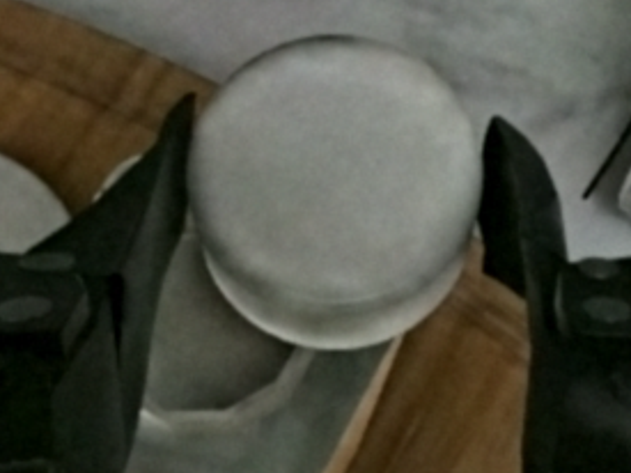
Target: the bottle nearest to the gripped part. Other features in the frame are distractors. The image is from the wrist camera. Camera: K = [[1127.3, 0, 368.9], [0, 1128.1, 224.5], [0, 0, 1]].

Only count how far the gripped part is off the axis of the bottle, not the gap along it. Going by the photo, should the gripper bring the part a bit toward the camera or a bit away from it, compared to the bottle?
A bit toward the camera, 9.2 mm.
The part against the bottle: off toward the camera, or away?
away
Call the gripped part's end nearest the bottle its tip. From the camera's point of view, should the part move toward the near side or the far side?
Toward the near side.
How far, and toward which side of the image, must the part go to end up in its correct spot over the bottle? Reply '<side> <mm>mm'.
left 23.2mm
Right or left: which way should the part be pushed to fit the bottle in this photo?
It should be pushed to the left.
